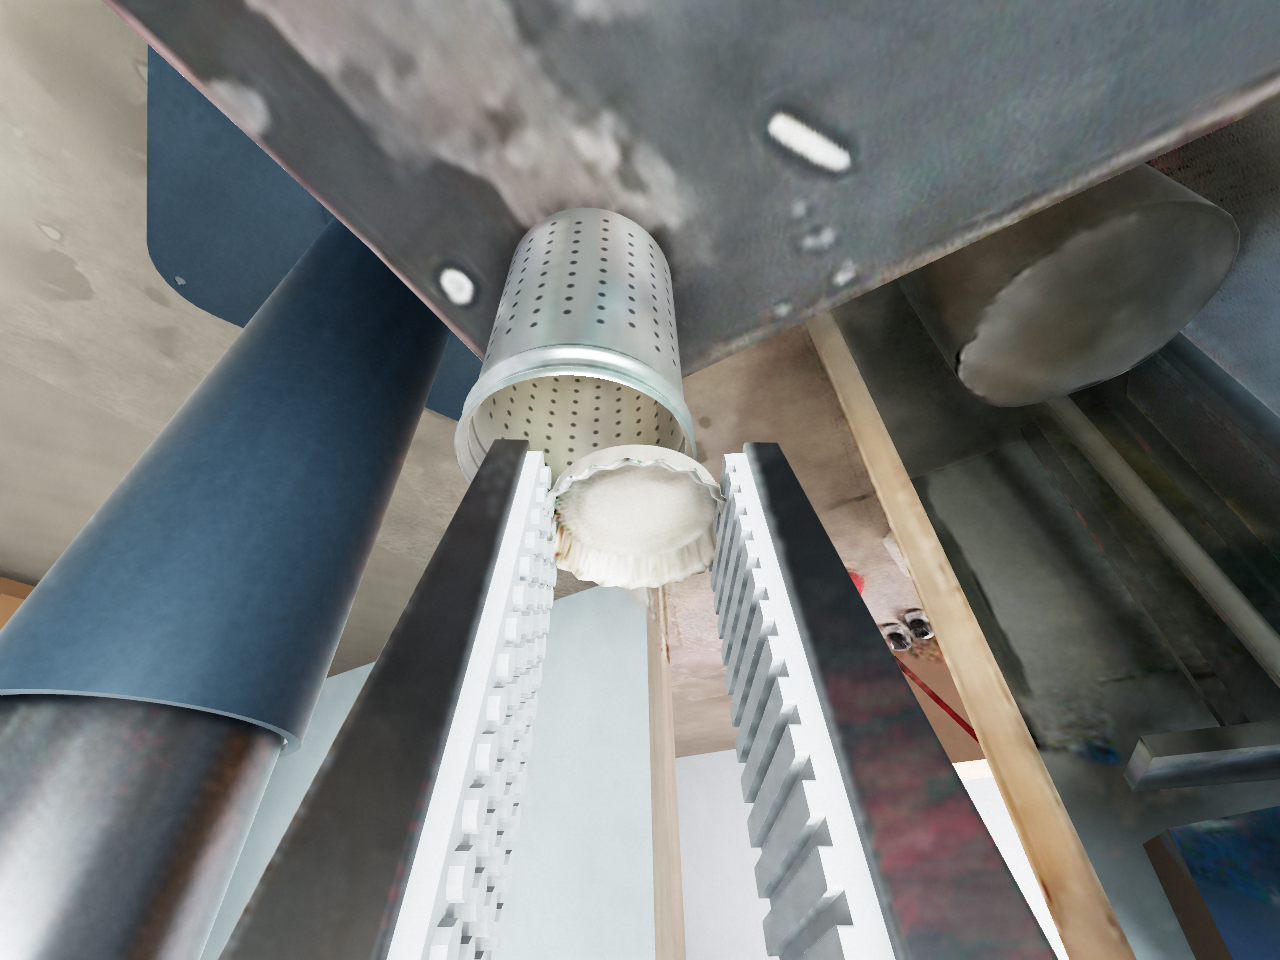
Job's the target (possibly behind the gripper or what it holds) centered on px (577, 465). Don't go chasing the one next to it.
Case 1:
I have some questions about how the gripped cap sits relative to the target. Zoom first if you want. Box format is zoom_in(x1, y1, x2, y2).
zoom_in(320, 140, 890, 710)
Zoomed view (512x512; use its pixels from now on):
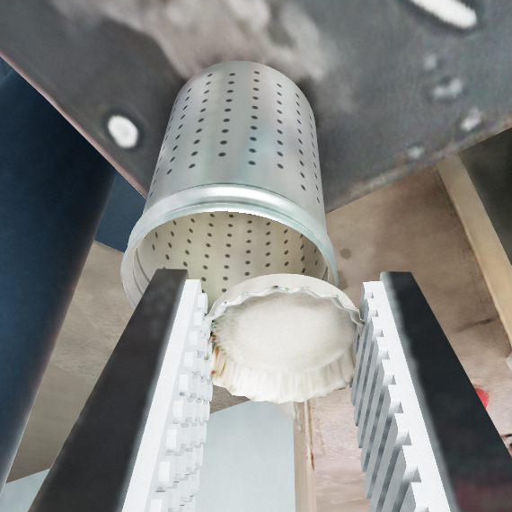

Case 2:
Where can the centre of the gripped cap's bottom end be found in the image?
[283, 325]

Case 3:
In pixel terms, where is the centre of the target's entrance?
[231, 292]

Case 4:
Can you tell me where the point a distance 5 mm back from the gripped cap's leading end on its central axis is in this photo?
[283, 349]

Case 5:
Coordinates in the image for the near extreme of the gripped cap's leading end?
[288, 268]

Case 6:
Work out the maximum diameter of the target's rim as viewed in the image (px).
211

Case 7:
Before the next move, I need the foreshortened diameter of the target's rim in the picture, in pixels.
138

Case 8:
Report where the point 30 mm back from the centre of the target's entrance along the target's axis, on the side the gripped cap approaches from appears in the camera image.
[218, 459]

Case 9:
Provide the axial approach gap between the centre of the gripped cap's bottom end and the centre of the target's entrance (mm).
7

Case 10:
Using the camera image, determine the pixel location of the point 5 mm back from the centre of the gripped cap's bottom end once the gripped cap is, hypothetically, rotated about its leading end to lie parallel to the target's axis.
[283, 350]

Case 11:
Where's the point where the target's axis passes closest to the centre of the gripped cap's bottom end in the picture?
[229, 326]

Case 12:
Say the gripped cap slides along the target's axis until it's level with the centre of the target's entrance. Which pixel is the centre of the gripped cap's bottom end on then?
[282, 292]

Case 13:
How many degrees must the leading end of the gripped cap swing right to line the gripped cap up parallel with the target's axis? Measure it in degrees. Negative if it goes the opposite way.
-0.7

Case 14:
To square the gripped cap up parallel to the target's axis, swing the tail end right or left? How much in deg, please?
0.7° right

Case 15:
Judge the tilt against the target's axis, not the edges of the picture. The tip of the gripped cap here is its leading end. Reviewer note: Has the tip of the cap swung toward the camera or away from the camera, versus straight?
The tip has swung 4.3° away from the camera.

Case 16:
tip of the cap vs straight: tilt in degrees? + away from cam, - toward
+4.3°
